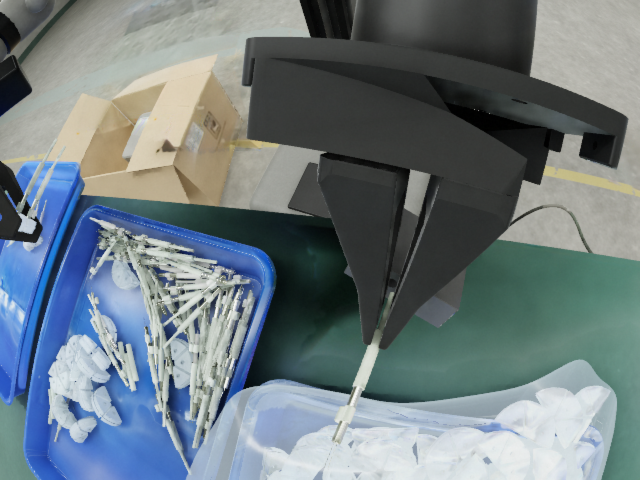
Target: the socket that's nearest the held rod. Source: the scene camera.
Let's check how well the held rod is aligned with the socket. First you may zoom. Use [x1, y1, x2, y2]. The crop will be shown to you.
[330, 270, 430, 370]
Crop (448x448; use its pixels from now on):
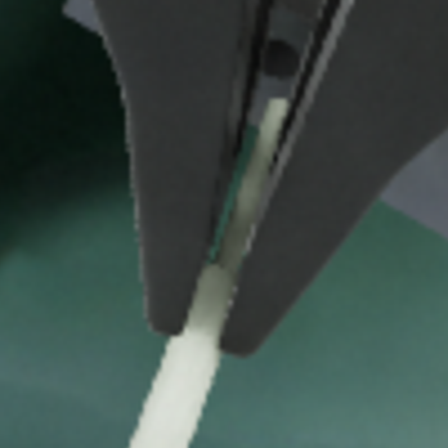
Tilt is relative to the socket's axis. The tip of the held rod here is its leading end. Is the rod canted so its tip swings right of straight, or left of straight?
Left
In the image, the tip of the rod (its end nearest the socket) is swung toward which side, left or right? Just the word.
left
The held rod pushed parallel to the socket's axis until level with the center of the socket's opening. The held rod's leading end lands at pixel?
(290, 80)
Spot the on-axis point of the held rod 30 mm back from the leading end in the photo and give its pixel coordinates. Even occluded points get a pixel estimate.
(192, 356)
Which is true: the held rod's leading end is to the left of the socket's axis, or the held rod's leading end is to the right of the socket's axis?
Right
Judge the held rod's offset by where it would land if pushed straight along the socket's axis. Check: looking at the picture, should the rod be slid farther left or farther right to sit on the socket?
Farther left
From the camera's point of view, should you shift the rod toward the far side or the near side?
The near side
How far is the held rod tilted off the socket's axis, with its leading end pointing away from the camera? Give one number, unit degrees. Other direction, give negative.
-4.7
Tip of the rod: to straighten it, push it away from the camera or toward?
Away
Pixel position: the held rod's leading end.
(280, 104)
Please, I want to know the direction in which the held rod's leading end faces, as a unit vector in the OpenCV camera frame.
[0.39, -0.64, 0.66]
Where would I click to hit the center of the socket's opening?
(275, 58)
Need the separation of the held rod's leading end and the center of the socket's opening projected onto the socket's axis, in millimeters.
3.7 mm
